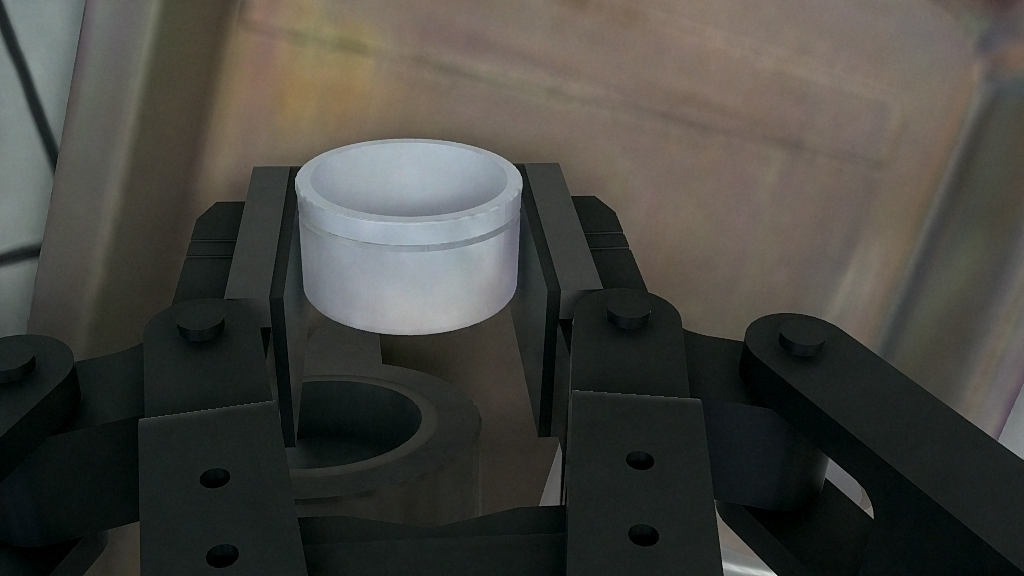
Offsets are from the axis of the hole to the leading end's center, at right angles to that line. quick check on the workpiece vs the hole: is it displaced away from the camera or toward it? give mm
toward the camera, 3 mm

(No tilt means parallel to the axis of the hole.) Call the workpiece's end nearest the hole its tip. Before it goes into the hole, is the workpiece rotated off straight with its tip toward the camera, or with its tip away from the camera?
It's rotated with its tip away from the camera.

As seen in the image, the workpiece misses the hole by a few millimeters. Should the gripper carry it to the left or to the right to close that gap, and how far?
To the left, 14 mm

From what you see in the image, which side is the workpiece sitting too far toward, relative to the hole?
The right
